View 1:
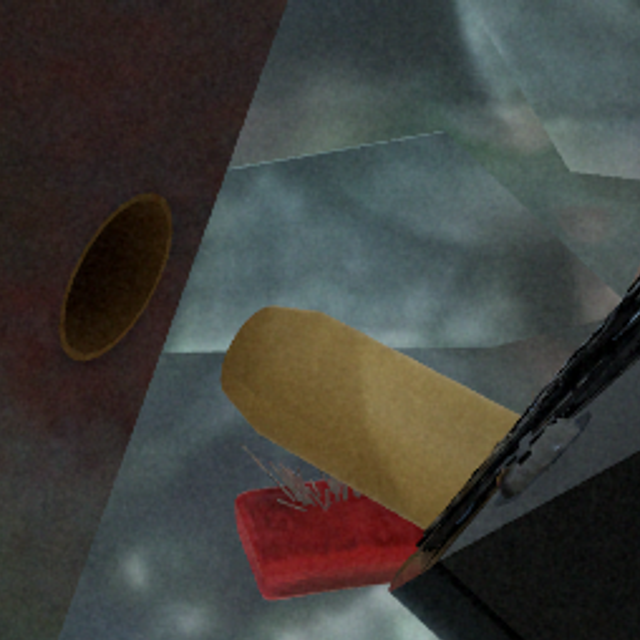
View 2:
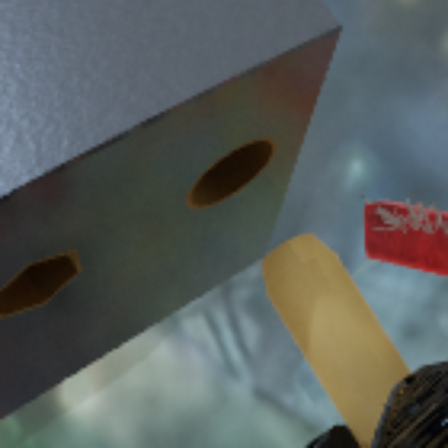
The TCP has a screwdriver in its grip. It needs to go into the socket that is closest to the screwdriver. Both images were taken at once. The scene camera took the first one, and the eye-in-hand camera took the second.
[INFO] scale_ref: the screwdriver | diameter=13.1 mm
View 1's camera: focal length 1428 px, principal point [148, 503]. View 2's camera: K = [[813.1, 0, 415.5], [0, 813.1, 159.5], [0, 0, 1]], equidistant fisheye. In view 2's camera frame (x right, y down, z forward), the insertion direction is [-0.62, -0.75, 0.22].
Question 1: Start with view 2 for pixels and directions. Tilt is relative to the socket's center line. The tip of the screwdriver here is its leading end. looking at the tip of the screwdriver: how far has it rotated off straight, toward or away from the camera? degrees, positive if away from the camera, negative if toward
+5°
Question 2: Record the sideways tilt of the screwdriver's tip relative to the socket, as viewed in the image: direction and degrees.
Right, 6°
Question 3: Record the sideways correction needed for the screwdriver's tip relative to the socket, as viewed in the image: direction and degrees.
Left, 6°
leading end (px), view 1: [253, 352]
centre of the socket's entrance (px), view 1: [117, 278]
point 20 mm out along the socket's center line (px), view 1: [282, 368]
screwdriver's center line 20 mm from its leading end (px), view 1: [426, 447]
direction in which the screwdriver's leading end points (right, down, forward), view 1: [-0.75, -0.48, 0.47]
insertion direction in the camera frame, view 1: [-0.80, -0.49, 0.35]
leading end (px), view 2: [287, 251]
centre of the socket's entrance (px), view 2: [232, 174]
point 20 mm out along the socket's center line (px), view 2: [300, 266]
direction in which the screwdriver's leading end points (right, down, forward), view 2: [-0.54, -0.78, 0.32]
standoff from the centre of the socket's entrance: 17 mm
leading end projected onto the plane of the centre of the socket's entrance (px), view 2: [231, 174]
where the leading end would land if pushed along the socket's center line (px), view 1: [116, 277]
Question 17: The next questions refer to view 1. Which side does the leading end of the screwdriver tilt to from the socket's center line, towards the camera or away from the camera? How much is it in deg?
away, 7 deg
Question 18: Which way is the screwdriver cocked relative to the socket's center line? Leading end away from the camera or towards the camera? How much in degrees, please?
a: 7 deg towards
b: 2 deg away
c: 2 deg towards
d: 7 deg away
d
